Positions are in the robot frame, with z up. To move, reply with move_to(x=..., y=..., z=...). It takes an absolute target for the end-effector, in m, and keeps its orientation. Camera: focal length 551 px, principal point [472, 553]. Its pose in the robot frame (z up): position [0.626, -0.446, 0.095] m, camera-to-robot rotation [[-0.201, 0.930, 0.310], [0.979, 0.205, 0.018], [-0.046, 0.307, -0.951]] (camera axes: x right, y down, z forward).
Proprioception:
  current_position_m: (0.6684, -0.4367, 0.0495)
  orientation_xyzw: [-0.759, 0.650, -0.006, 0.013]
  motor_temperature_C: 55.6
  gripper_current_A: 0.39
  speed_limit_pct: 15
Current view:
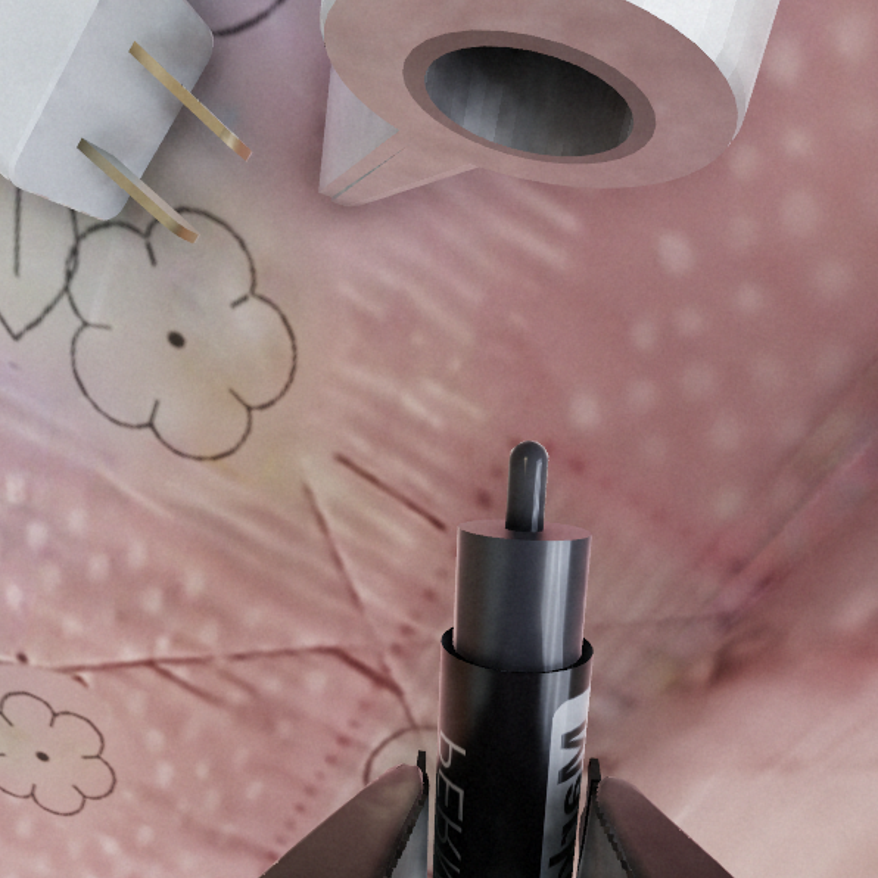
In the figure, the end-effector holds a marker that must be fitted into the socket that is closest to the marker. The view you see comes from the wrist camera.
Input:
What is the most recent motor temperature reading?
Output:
55.6 C

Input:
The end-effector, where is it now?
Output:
(0.6684, -0.4367, 0.0495)

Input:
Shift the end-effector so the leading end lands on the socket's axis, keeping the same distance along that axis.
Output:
move_to(x=0.6684, y=-0.4423, z=0.0469)
